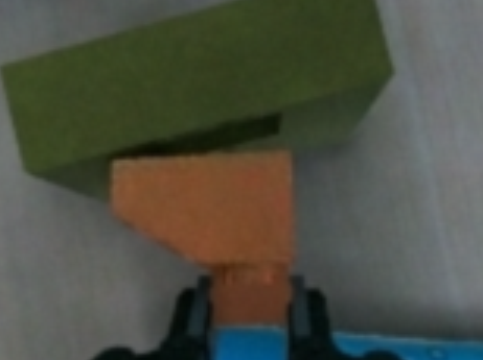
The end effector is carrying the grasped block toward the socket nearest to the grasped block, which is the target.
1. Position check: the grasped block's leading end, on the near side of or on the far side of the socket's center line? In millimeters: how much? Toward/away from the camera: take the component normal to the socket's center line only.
Can't tell exactly from this view: probably between 18 mm to the near side and 5 mm to the far side. A closer look or another angle would help.

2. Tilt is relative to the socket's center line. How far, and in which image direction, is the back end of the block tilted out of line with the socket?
12° to the left

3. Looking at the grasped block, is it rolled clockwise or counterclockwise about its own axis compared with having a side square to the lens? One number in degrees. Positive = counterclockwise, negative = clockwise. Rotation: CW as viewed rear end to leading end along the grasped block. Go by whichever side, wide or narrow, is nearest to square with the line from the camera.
6

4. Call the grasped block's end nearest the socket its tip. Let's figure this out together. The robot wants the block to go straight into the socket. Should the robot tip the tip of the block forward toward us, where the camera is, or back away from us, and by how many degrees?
Forward toward us, 7 degrees.

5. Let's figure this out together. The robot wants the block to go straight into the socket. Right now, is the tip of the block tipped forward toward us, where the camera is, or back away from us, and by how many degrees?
Back away from us, 7 degrees.

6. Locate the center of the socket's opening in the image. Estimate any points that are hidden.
[197, 145]

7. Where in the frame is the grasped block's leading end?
[204, 167]

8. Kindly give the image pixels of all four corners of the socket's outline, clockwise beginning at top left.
[103, 159], [282, 111], [279, 133], [126, 173]

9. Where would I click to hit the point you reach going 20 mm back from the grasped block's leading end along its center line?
[205, 221]

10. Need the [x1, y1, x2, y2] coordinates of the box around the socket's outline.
[103, 111, 282, 173]

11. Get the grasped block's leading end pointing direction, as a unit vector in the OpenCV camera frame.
[-0.03, -0.99, 0.15]

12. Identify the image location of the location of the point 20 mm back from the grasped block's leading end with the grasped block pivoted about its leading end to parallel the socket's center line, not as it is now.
[217, 221]

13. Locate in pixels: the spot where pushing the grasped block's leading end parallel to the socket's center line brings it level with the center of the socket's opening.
[197, 139]
